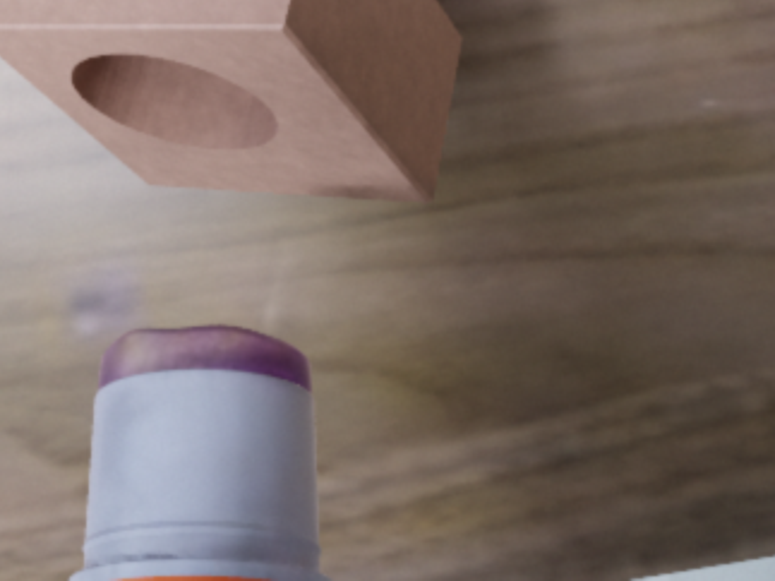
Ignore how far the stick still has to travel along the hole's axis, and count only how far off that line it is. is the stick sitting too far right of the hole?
yes
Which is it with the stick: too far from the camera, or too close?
Too close to the camera, 9 mm.
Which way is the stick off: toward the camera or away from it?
Toward the camera, 9 mm.
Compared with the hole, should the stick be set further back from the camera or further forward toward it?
Further back
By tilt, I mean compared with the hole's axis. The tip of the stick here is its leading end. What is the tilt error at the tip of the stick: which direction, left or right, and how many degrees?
Left, 13°
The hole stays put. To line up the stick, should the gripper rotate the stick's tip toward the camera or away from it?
Rotate the tip 5° toward the camera.
